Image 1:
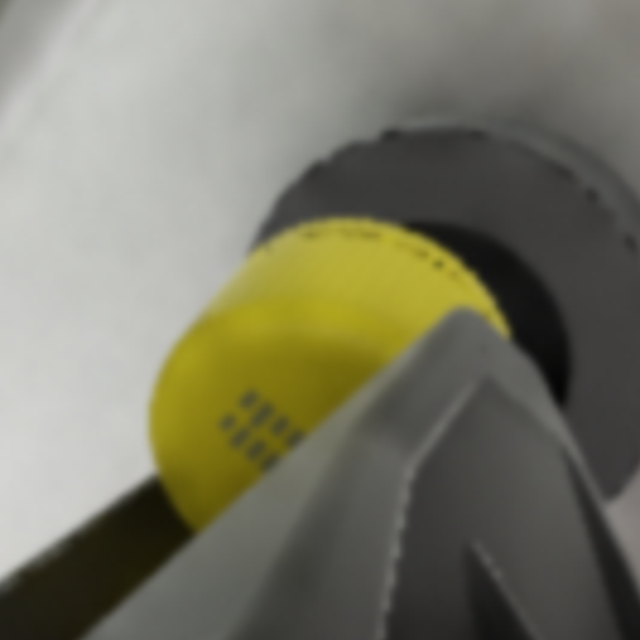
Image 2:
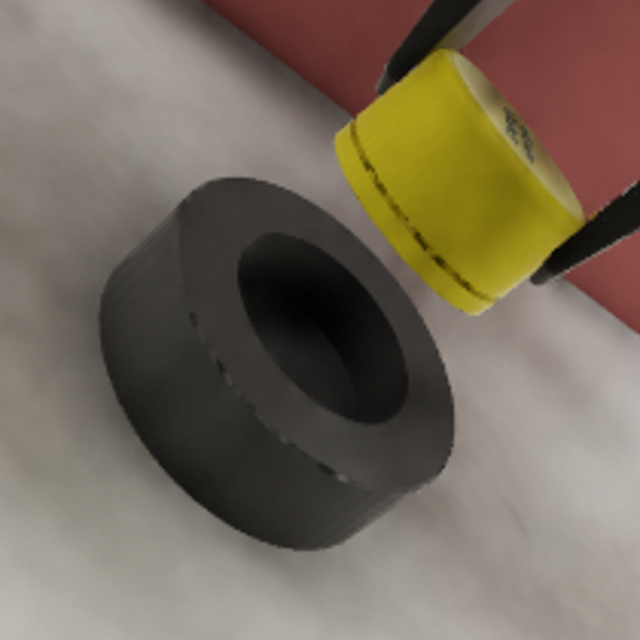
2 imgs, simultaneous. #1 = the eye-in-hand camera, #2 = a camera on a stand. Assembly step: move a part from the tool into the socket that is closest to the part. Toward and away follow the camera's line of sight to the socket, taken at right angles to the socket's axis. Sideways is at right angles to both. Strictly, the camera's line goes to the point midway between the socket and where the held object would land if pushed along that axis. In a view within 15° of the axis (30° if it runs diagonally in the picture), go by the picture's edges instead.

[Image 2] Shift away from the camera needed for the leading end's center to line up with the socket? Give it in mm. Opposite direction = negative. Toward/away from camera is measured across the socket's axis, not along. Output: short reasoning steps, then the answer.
Image 2: leading end at (409, 223), socket at (326, 326)
Image 1: leading end at (361, 364), socket at (432, 359)
Let g be the gap along the axis, d the offset away from image 2's camera, and s the offset downward in image 2
s ≈ -3.7 mm
In image 2 it looks 18.0 mm out along the axis: 0.86 g + 0.51 d + 0.01 s = 18.0
In image 1 it looks -4.9 mm across the axis (right is positive): 0.97 d - 0.25 s = -4.9
Solving: g = 24.5 mm, d = -6.0 mm
Answer: 6.0
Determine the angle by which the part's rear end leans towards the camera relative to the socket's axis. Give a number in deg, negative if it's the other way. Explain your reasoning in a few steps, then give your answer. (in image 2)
If it were straight, the part would be seen about 65° from end-on
It's seen about 77° from end-on
Its rear end leans 77 - 65 = 12° away from the camera, so its leading end points towards the camera
Answer: -12
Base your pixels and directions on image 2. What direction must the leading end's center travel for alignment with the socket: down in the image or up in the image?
down
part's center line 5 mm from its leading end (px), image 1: (348, 388)
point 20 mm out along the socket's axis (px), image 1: (380, 414)
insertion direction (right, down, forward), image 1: [0.37, -0.33, 0.87]
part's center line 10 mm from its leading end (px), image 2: (465, 178)
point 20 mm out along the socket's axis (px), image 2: (418, 250)
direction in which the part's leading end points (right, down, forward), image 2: [-0.75, 0.58, 0.31]
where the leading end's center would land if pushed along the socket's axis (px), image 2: (295, 320)
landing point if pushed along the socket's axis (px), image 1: (430, 304)
